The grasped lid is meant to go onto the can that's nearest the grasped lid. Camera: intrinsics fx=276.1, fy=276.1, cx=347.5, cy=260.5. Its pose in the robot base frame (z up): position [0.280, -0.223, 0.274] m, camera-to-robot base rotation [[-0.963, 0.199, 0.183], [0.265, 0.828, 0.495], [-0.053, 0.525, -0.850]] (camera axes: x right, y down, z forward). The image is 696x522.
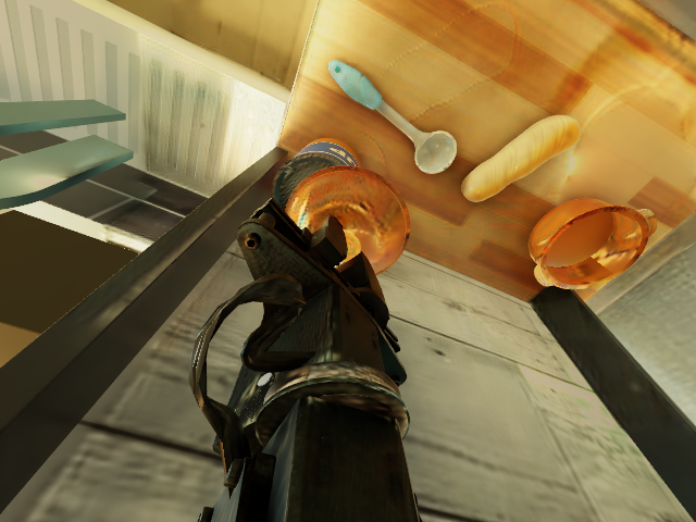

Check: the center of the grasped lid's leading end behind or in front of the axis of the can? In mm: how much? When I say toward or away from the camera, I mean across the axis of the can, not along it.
3 mm behind
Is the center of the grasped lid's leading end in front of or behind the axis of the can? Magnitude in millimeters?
3 mm behind
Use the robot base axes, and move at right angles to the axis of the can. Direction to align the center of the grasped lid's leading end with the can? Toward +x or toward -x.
+x
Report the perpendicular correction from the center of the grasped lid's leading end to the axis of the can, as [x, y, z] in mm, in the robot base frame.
[20.0, -16.1, 0.0]
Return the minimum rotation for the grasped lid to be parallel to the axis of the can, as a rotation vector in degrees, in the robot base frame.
[1, -2, 0]
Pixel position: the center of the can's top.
(316, 201)
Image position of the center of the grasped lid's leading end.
(346, 229)
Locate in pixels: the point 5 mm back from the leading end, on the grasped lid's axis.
(345, 233)
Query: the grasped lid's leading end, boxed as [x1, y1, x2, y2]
[284, 165, 409, 280]
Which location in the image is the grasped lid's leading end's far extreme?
(330, 277)
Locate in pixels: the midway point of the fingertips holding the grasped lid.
(336, 249)
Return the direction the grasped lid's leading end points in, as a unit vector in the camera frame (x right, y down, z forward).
[0.08, -0.54, 0.84]
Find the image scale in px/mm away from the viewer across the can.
1.3
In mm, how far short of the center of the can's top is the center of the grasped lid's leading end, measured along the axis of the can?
26 mm
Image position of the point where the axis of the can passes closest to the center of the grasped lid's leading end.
(310, 214)
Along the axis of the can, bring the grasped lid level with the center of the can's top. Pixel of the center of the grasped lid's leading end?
(348, 215)
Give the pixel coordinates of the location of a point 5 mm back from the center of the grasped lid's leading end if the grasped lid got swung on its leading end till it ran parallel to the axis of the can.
(345, 233)
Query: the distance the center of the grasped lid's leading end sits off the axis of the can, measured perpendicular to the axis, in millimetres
26
